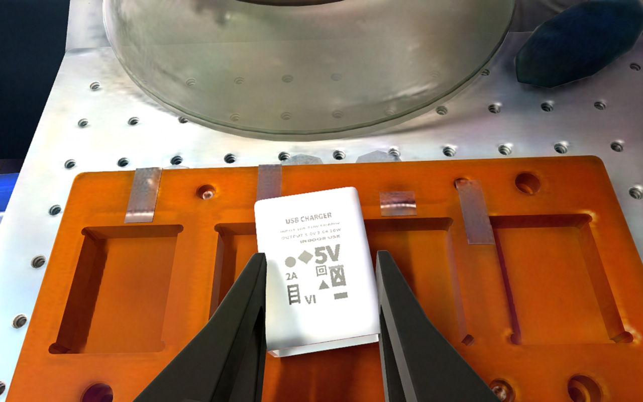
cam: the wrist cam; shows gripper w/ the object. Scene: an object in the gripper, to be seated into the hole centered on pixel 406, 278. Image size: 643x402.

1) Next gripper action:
Tilt the object's top 8.5° farther from the camera, pivoting on its lower end. Twist it 7.7° clockwise, as seen from its top. Move the object 29.9 mm right and 6.1 mm farther from the camera. Then guide it straight in.
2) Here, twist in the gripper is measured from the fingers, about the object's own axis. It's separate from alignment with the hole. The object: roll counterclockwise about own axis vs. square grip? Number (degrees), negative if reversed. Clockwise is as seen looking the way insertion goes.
8.2
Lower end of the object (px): (318, 279)
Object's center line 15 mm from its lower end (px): (316, 268)
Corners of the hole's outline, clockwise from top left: (348, 219), (452, 216), (475, 346), (354, 348)
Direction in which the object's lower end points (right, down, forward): [0.03, 0.38, 0.93]
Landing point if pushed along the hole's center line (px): (318, 284)
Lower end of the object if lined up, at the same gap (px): (408, 273)
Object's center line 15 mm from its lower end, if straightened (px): (316, 261)
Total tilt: 8.6°
